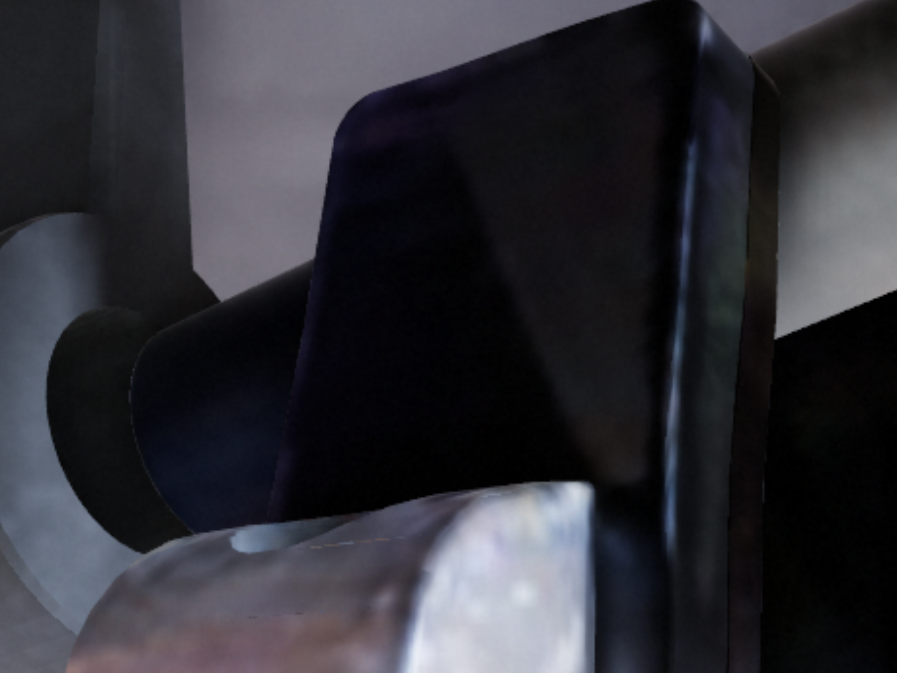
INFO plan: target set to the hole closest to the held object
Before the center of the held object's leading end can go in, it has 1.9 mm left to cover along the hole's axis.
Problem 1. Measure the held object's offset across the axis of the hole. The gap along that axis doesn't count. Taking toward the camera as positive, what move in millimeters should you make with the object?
3.0 mm
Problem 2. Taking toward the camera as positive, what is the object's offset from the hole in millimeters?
-3.0 mm
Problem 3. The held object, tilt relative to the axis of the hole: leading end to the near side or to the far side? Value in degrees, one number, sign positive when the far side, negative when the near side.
-1
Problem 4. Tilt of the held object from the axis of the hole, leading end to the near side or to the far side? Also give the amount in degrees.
Near side, 1°
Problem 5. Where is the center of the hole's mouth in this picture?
(143,430)
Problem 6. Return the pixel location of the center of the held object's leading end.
(209,440)
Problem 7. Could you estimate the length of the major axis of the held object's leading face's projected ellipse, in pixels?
240 px
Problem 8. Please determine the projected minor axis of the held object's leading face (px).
141 px
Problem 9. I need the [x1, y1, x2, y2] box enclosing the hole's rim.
[46, 306, 230, 557]
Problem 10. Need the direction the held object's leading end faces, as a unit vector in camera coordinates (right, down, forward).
[-0.87, 0.38, 0.33]
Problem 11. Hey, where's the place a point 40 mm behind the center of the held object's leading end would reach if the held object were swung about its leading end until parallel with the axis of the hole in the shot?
(828,203)
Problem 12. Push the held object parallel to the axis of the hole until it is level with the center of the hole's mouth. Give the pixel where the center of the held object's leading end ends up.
(185,449)
